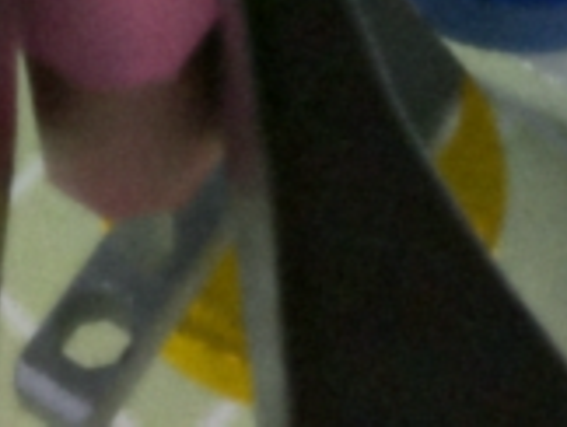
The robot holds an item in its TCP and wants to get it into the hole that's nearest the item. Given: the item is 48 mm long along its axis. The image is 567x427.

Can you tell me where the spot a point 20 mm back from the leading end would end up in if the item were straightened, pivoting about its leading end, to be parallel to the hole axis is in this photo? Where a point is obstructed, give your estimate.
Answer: [137, 166]
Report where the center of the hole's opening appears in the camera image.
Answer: [95, 328]
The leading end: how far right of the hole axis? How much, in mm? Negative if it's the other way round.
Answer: 5.4
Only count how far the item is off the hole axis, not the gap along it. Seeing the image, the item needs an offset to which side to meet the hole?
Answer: The left
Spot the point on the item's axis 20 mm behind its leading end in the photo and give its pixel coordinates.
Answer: [135, 165]
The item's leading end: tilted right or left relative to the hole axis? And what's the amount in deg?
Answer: 0°
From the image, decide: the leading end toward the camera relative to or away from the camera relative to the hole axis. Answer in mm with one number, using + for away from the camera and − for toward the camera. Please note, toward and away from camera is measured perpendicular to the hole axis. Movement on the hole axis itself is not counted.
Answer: 4.5
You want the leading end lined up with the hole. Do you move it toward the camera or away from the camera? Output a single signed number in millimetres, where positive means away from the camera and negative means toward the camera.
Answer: -4.5
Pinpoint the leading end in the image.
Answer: [147, 264]
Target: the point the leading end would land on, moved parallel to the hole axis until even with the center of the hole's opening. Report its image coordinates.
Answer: [147, 272]
